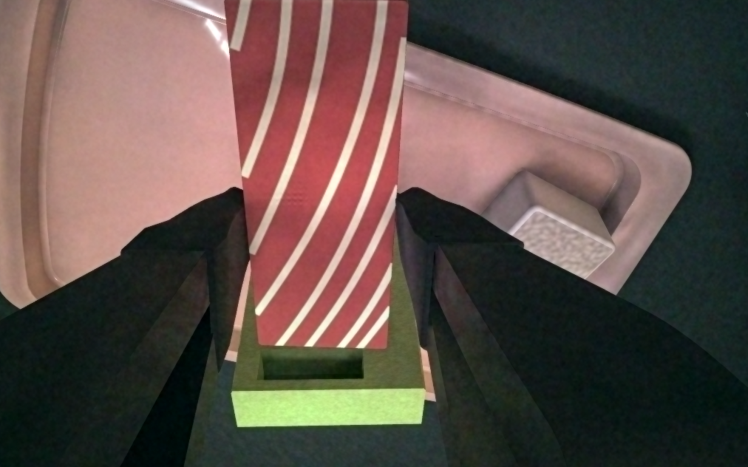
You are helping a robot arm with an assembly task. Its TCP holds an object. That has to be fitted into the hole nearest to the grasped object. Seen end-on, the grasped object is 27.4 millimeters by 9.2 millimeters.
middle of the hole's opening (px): (311, 363)
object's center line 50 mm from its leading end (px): (320, 125)
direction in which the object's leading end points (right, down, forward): [-0.03, 0.81, 0.58]
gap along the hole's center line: 33.5 mm
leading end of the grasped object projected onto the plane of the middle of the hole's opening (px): (326, 422)
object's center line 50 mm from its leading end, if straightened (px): (317, 133)

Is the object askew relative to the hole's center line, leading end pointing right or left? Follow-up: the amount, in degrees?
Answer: left, 1°

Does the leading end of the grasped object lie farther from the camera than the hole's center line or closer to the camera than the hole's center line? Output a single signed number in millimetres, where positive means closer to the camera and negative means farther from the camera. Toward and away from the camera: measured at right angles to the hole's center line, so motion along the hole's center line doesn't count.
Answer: 18.9

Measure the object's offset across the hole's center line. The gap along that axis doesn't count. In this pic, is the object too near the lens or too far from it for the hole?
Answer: Too near

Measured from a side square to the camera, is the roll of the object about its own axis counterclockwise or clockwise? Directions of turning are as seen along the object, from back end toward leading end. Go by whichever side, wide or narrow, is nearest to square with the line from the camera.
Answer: clockwise

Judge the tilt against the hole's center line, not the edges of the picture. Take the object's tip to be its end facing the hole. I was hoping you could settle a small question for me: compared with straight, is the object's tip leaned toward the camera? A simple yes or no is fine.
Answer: Yes

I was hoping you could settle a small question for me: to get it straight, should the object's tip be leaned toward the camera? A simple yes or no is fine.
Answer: No
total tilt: 3°
